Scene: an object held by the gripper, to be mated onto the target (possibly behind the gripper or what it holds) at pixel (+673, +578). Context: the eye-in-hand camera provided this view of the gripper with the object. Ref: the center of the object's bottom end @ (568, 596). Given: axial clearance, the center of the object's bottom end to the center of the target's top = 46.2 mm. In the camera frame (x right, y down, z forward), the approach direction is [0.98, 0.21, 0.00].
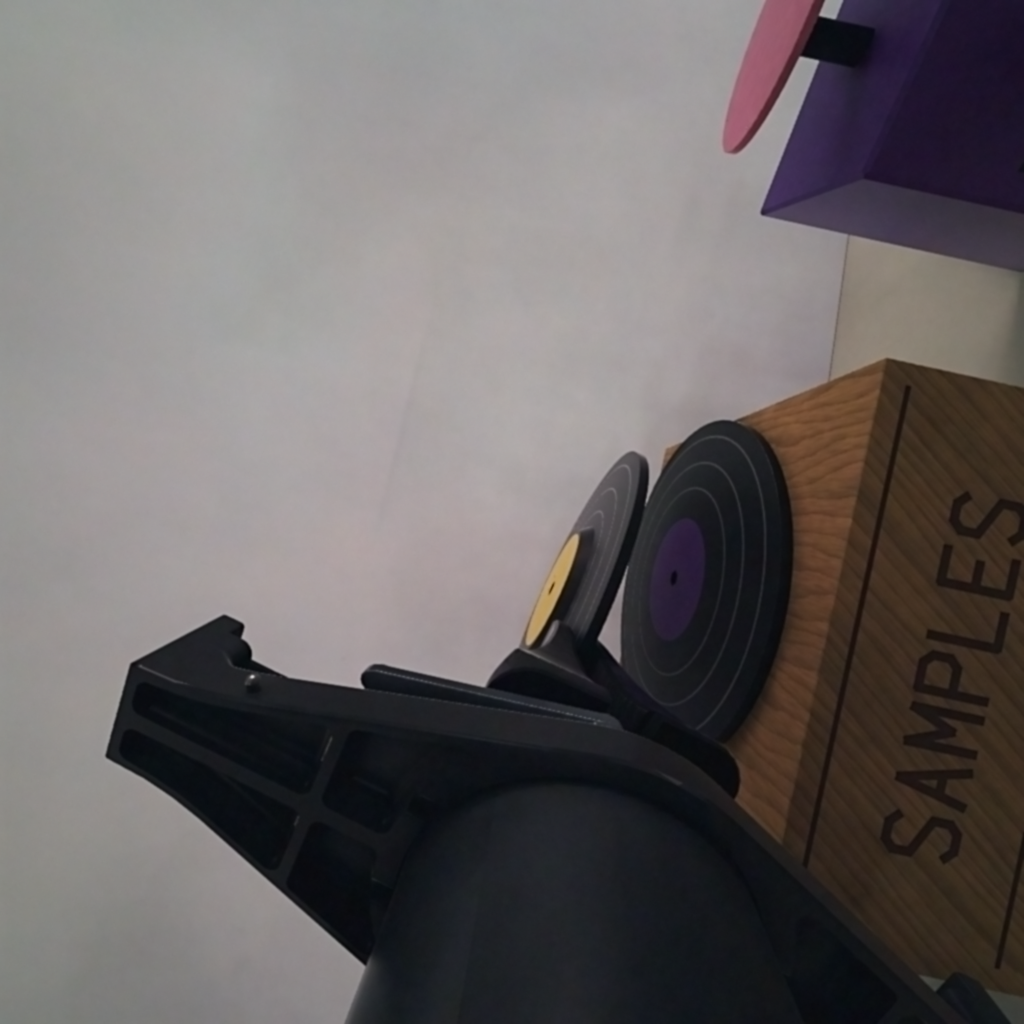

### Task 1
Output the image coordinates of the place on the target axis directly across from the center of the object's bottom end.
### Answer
(578, 557)
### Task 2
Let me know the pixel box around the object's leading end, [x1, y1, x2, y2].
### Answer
[502, 455, 648, 762]
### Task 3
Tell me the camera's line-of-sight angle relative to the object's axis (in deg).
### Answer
80
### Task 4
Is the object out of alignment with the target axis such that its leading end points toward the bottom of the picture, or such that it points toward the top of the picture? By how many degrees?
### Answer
13 deg down
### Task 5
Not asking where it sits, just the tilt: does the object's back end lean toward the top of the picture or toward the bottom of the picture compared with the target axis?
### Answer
up
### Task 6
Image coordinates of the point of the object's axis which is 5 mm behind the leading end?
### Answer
(559, 591)
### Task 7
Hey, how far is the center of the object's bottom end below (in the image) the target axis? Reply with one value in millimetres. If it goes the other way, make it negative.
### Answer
19.0
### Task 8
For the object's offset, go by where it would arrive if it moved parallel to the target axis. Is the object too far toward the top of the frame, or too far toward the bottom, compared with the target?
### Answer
Too far toward the bottom
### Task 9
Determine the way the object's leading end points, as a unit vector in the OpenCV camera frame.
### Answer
[0.90, 0.43, -0.02]
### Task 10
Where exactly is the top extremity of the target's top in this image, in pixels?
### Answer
(698, 427)
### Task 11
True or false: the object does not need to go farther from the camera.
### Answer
True
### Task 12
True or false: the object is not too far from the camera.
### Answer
False
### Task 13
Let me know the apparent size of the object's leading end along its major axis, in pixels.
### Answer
335
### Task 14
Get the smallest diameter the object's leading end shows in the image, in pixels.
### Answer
65
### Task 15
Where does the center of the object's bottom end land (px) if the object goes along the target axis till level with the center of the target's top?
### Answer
(661, 616)
